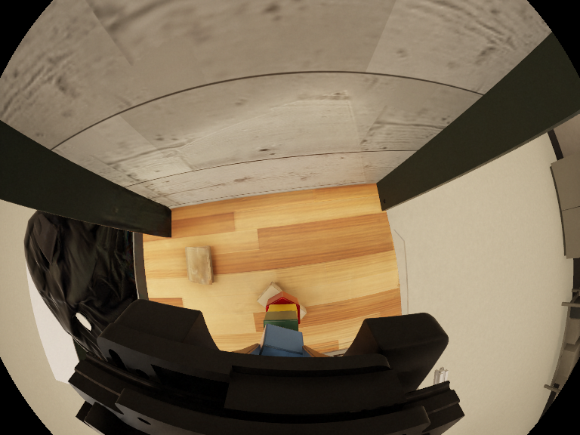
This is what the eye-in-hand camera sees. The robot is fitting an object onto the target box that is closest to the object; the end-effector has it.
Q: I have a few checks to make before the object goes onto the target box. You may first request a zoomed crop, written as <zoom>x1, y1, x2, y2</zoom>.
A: <zoom>230, 300, 330, 400</zoom>
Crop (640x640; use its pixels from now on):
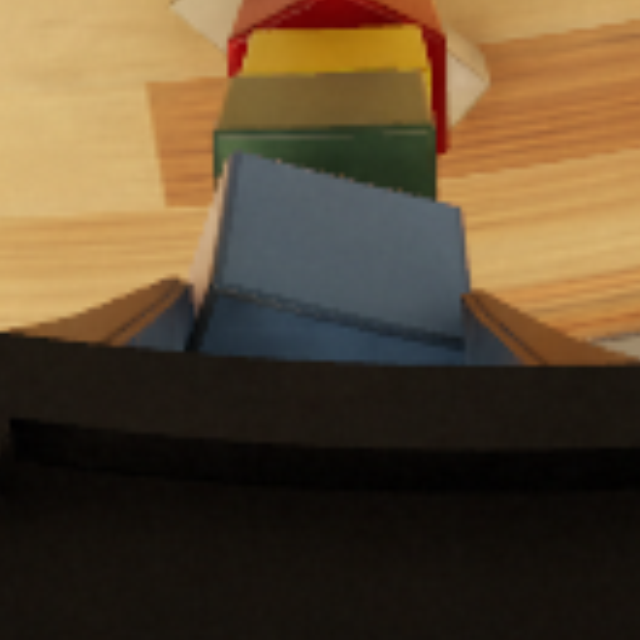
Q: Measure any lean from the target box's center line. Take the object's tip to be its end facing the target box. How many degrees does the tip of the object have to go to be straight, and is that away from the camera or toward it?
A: 14°, away from the camera
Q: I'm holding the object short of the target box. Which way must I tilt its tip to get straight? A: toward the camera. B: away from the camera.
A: B
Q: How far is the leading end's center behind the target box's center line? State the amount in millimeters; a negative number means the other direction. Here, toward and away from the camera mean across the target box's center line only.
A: 1
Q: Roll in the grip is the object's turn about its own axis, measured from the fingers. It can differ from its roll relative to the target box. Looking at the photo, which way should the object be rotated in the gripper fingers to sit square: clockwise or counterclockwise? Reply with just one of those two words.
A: counterclockwise
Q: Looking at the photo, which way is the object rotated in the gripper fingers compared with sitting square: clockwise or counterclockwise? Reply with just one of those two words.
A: clockwise
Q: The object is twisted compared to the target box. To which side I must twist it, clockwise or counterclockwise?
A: Counterclockwise
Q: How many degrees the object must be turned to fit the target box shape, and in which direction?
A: 19° counterclockwise
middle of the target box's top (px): (326, 228)
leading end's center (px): (312, 270)
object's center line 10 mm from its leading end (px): (310, 319)
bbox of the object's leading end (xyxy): [168, 144, 465, 380]
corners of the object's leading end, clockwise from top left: (231, 144), (465, 204), (386, 380), (168, 327)
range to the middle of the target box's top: 19.4 cm
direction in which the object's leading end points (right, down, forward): [-0.01, -0.09, 1.00]
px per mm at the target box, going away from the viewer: 6.8
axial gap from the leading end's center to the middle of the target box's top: 14 mm
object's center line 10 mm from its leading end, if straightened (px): (310, 303)
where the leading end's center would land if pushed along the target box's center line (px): (314, 231)
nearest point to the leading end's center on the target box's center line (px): (325, 267)
